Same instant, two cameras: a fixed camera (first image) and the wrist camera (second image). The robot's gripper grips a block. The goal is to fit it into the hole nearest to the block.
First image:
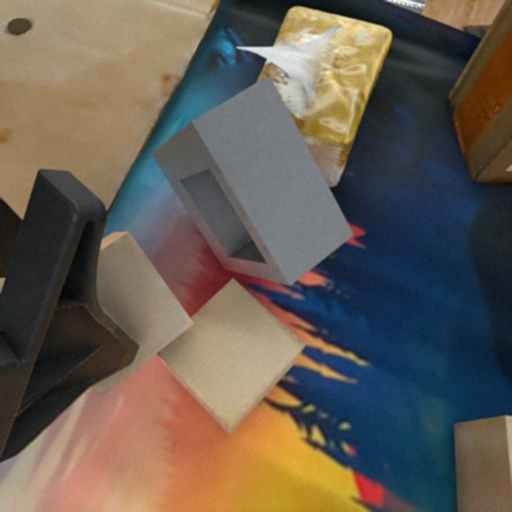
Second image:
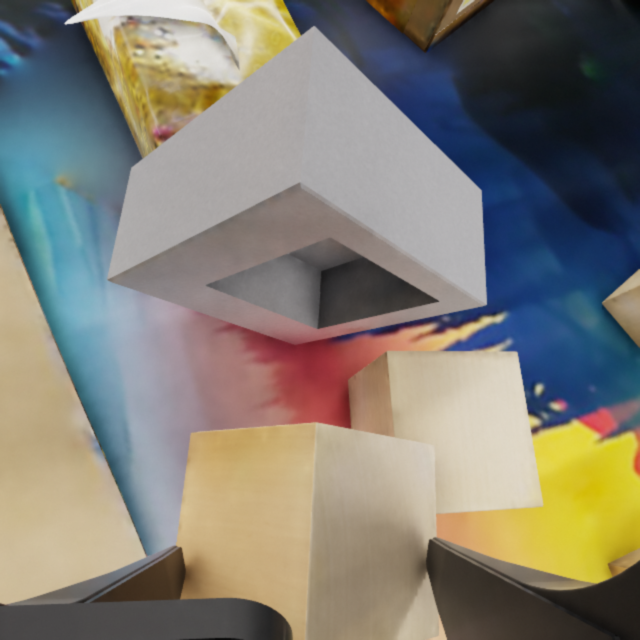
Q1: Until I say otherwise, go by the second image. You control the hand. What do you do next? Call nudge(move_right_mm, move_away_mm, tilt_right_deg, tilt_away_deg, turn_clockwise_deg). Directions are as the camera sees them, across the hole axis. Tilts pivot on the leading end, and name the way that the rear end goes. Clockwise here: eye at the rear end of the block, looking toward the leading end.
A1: nudge(0.1, -6.2, -1, 0, 0)

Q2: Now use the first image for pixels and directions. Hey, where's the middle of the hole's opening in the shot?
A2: (220, 218)

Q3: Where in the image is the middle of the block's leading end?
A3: (151, 274)

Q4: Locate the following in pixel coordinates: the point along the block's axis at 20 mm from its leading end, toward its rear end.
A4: (121, 295)

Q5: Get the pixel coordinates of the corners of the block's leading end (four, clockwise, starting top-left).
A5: (114, 231), (129, 231), (194, 324), (167, 306)

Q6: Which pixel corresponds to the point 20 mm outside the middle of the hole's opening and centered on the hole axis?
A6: (192, 237)

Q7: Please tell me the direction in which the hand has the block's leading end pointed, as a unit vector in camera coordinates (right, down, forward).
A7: [0.75, -0.58, 0.32]

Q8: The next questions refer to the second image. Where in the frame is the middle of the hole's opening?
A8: (322, 293)

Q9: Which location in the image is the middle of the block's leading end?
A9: (312, 438)

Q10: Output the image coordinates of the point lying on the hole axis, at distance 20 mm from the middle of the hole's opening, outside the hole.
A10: (318, 346)

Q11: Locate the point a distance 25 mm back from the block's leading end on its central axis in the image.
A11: (308, 517)

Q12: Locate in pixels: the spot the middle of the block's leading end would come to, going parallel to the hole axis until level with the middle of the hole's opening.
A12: (321, 299)

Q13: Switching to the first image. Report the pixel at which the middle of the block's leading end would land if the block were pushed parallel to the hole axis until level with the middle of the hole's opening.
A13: (221, 225)

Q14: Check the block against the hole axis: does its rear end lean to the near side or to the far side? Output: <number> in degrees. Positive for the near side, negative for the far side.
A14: 1

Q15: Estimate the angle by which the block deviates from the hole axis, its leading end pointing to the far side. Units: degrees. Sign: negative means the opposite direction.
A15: 1
